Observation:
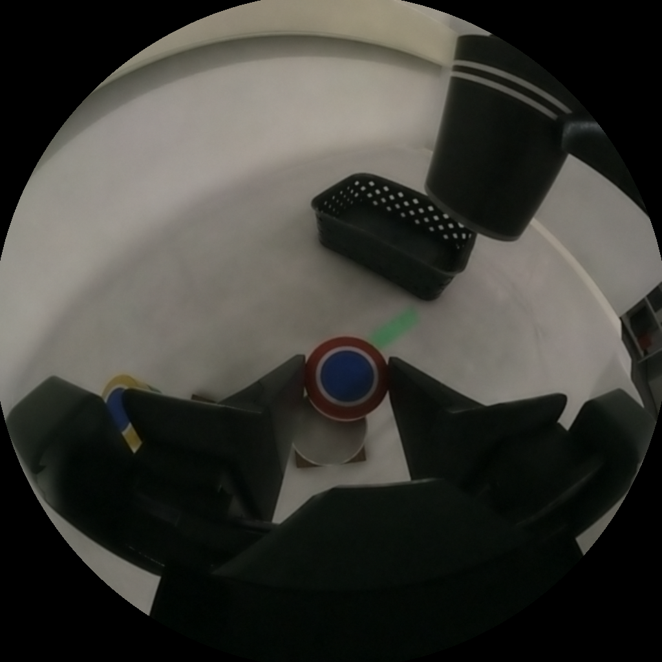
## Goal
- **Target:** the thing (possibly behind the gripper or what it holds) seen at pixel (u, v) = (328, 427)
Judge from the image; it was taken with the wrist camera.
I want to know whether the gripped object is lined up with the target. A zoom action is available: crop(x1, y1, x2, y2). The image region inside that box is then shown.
crop(220, 250, 480, 510)
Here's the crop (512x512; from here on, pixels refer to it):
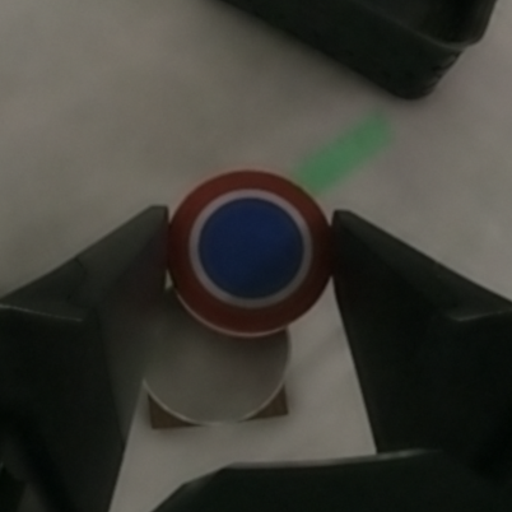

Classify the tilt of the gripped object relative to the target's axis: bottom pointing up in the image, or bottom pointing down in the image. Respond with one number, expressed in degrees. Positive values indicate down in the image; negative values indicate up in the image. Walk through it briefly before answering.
Bottom at (247, 259)
10 mm back along its center line: (250, 249)
If it were straight, that would be at (250, 249)
The difference has a component of 0.1 px down in the image
At about 4.0 px/mm, that's 0.1 / 4.0 = 0.0 mm
Its upper end leans asin(0.0 / 10) = 0° that way
Answer: 0

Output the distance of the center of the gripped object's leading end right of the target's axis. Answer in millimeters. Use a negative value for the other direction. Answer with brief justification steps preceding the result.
Bottom at (247, 259), target at (213, 348)
Gap along the axis ≈ 1.6 mm
Pushed straight on, it lands at (246, 261)
Its miss has a component of 34.0 px right
Scale that way ≈ 3.9 px/mm
Offset = 34.0 / 3.9 = 8.7 mm
Answer: +8.7

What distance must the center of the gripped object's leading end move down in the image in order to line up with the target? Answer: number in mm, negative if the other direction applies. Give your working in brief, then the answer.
Bottom at (247, 259), target at (213, 348)
Gap along the axis ≈ 1.6 mm
Pushed straight on, it lands at (246, 261)
Its miss has a component of 87.2 px up in the image
Scale that way ≈ 3.8 px/mm
Offset = 87.2 / 3.8 = 22.9 mm
Answer: +22.9
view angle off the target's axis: 3 degrees
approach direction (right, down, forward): [-0.01, 0.45, 0.89]
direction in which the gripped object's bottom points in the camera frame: [-0.02, 0.44, 0.90]
